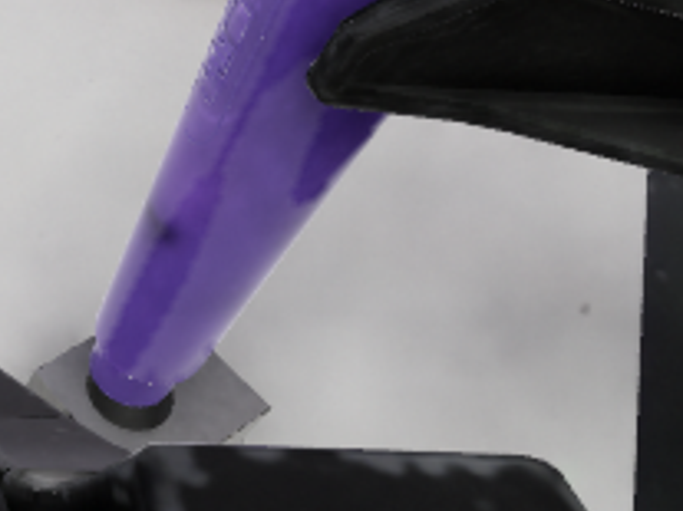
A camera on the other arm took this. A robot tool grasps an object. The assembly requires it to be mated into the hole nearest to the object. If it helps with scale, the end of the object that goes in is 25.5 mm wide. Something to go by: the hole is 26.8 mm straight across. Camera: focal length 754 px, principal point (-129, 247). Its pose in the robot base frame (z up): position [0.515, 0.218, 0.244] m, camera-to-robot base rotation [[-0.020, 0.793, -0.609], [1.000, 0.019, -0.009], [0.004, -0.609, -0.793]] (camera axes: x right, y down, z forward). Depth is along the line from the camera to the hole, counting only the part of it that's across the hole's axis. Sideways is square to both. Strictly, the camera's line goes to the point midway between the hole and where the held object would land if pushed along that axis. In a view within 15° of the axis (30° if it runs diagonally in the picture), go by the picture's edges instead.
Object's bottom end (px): (129, 370)
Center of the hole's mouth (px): (129, 390)
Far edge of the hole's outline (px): (147, 360)
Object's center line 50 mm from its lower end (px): (182, 278)
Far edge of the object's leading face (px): (146, 342)
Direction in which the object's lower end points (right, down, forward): [0.00, 0.61, 0.80]
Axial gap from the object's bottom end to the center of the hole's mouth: 4.3 mm
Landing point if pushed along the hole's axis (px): (125, 377)
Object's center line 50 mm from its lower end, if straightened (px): (183, 278)
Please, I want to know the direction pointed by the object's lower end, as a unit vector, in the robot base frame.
[0.00, 0.01, -1.00]
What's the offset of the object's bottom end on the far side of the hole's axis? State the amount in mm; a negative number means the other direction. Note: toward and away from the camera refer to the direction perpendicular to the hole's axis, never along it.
3.5
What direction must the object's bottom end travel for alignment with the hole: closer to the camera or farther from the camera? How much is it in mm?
Closer, 3.5 mm
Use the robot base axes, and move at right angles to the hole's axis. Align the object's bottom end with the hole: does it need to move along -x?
No
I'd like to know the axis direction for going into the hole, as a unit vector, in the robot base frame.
[0.00, 0.00, -1.00]
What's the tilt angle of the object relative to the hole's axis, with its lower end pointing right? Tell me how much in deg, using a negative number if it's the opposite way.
0
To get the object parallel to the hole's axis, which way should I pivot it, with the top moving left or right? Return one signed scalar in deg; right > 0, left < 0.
0
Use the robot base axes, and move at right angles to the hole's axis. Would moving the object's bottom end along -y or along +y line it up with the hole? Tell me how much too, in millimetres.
+y, 0.3 mm
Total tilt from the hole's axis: 0°
